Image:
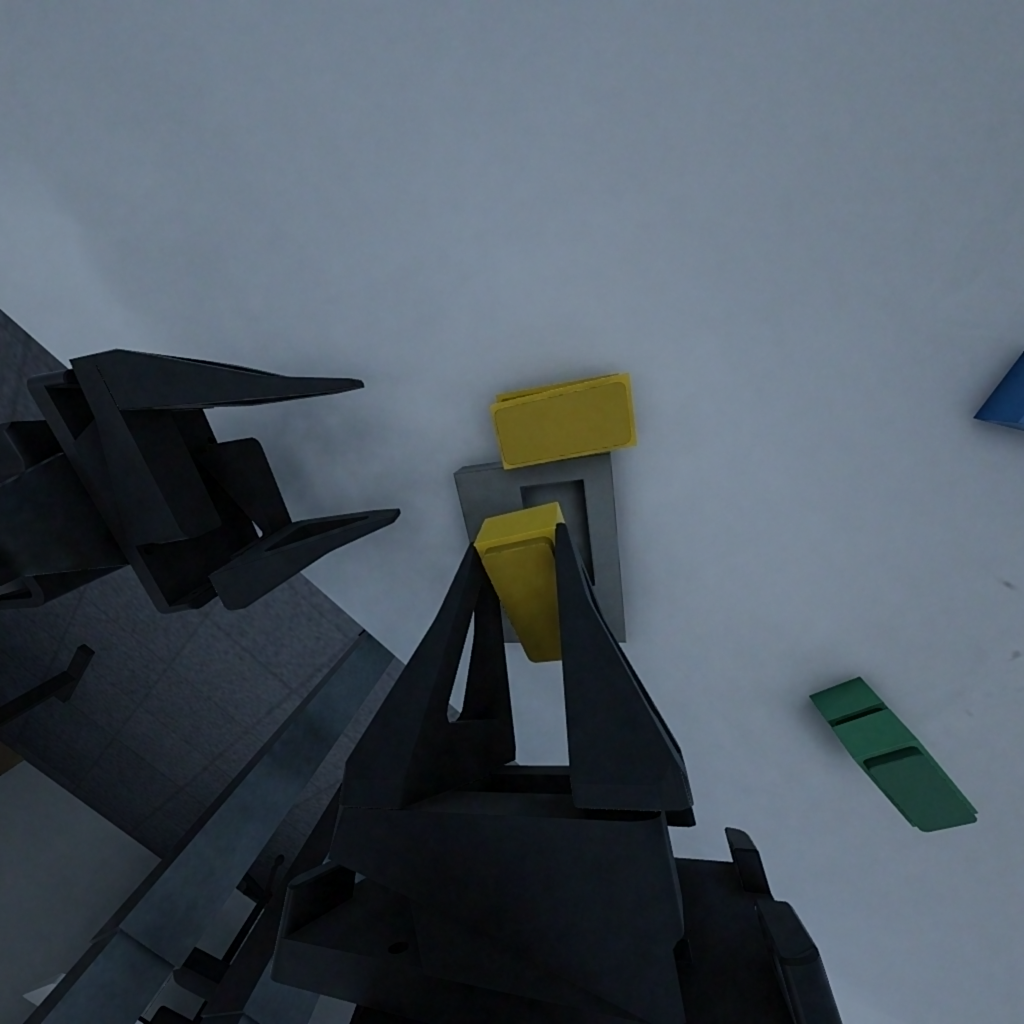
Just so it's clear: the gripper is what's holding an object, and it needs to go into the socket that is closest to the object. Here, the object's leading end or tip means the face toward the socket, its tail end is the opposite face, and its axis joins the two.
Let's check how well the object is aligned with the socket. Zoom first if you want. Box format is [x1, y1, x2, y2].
[330, 370, 680, 720]
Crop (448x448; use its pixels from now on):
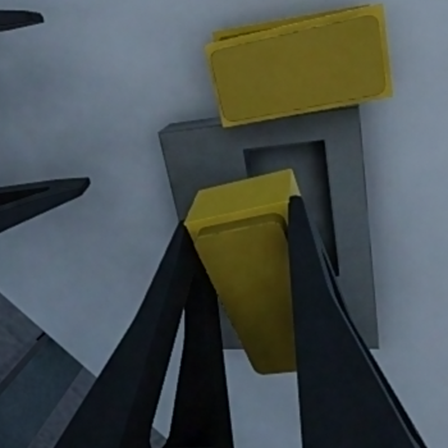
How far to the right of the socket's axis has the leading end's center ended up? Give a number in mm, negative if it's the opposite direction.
-4.1
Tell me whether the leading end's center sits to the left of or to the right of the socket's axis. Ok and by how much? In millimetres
Left, 4.1 mm
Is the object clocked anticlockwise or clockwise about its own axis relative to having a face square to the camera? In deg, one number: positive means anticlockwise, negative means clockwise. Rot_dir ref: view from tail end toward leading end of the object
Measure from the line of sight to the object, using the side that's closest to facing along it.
23
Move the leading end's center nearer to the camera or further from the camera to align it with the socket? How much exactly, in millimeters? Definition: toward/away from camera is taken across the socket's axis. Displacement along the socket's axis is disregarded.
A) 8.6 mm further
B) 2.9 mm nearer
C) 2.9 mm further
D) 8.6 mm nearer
A
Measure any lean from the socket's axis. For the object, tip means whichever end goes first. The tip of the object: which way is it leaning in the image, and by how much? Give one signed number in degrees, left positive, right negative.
3°
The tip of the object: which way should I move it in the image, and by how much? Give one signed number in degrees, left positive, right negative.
-3°
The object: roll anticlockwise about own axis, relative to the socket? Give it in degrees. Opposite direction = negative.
8
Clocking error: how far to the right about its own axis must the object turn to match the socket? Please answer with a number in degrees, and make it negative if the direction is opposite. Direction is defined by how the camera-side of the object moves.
8
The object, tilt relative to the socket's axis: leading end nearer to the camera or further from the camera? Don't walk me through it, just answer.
Nearer
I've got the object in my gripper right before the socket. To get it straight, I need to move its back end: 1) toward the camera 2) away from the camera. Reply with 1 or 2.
1
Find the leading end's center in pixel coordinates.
(273, 257)
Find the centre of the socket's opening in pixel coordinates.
(292, 214)
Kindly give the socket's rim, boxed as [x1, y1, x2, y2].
[242, 139, 339, 279]
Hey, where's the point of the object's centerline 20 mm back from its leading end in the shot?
(268, 298)
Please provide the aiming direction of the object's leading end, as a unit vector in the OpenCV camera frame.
[0.16, -0.49, 0.86]
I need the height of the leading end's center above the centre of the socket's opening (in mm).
55.5 mm
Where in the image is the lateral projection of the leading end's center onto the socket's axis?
(281, 280)
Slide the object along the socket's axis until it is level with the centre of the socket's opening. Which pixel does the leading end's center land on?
(287, 196)
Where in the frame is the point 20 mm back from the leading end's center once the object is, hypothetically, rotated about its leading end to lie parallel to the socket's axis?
(266, 290)
